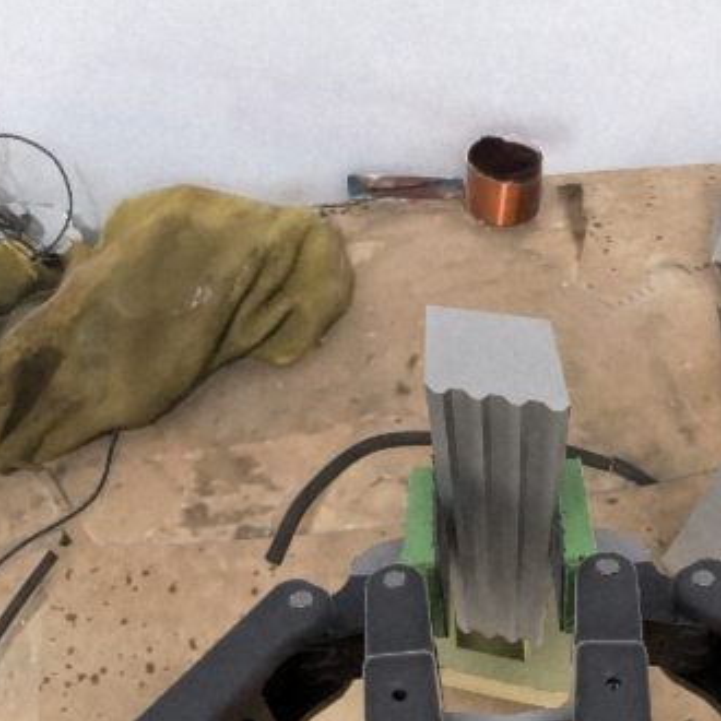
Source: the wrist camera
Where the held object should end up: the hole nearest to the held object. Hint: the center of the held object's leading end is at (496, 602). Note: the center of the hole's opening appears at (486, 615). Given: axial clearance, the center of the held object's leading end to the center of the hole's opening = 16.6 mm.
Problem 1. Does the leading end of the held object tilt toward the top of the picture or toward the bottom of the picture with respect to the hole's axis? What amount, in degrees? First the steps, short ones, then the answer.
Leading end at (496, 602)
50 mm back along its center line: (494, 520)
If it were straight, that would be at (494, 553)
The difference has a component of 34.1 px toward the top of the picture
At about 3.4 px/mm, that's 34.1 / 3.4 = 10.0 mm
Its top leans asin(10.0 / 50) = 12° that way, so its leading end points toward the bottom of the picture
Answer: 12 degrees down
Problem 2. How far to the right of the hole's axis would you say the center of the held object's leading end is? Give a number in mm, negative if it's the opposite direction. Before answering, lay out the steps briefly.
Leading end at (496, 602), hole at (486, 615)
Gap along the axis ≈ 16.6 mm
Pushed straight in, it lands at (496, 614)
Its miss has a component of 10.2 px to the right
Scale that way ≈ 2.77 px/mm
Offset = 10.2 / 2.77 = 3.7 mm
Answer: 3.7
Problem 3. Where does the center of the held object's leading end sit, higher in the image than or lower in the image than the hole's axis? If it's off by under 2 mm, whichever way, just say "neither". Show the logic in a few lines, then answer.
Leading end at (496, 602), hole at (486, 615)
Gap along the axis ≈ 16.6 mm
Pushed straight in, it lands at (496, 614)
Its miss has a component of 1.0 px toward the top of the picture
Scale that way ≈ 2.6 px/mm
Offset = 1.0 / 2.6 = 0.4 mm
Answer: neither
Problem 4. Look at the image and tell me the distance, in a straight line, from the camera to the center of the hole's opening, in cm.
23.1 cm
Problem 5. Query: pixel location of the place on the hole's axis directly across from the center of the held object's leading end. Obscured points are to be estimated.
(485, 603)
